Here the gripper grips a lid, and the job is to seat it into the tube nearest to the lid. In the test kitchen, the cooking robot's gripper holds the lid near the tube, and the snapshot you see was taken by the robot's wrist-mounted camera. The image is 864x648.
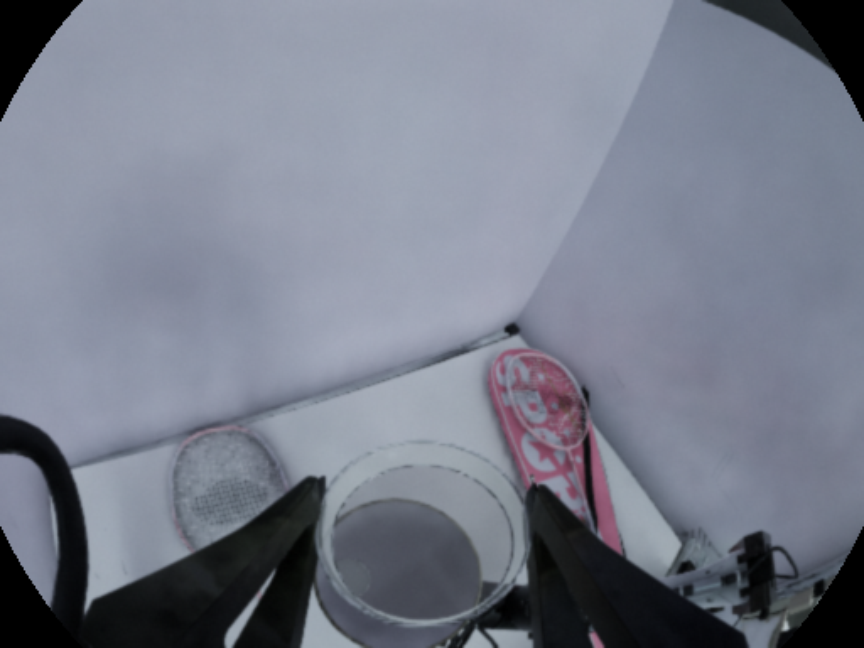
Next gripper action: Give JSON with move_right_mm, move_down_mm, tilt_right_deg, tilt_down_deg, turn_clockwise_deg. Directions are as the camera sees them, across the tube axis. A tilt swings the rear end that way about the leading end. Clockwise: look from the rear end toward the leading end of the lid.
{"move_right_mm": -3.1, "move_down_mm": 13.5, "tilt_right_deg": 14, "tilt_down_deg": 12, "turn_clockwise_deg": 0}
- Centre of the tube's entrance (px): [401, 576]
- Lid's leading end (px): [422, 537]
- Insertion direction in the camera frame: [-0.27, 0.69, 0.67]
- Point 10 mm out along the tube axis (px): [406, 575]
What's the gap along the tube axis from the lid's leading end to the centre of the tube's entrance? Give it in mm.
Can't tell exactly from nearly end-on: roughly 12 to 27 mm. A look from the side would settle it.
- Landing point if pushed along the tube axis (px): [410, 543]
